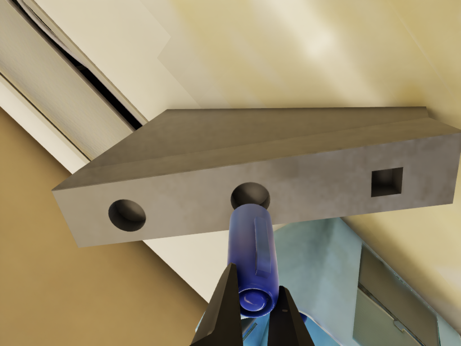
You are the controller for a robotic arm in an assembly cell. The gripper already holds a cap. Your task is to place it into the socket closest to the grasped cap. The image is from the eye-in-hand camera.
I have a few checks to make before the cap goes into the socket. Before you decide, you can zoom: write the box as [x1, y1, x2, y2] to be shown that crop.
[130, 96, 380, 346]
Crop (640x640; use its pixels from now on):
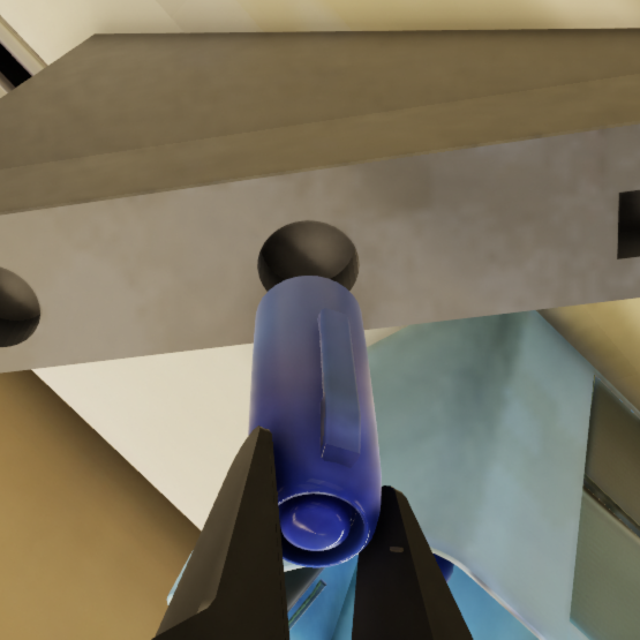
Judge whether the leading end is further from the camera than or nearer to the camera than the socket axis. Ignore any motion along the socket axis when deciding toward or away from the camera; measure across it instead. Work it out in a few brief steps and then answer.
Leading end at (308, 319), socket at (308, 266)
Gap along the axis ≈ 31.3 mm
Pushed straight in, it lands at (305, 236)
Its miss has a component of 29.9 px nearer to the camera
Scale that way ≈ 4.16 px/mm
Offset = 29.9 / 4.16 = 7.2 mm
Answer: Nearer
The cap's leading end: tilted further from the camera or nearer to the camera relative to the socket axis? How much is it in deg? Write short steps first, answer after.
If it were straight, the cap would be seen about 33° from end-on
It's seen about 34° from end-on
Its rear end leans 34 - 33 = 1° further from the camera, so its leading end points nearer to the camera
Answer: Nearer, 1 degree
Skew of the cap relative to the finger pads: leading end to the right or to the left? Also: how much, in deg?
0 degrees
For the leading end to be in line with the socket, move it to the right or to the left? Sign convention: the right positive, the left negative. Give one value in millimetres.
+0.3
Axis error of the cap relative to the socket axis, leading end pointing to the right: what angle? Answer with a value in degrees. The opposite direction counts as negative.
0
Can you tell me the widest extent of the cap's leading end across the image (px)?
106 px
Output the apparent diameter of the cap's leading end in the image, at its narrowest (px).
89 px
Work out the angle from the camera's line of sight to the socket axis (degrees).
29 degrees
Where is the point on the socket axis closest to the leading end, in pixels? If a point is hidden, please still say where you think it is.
(311, 354)
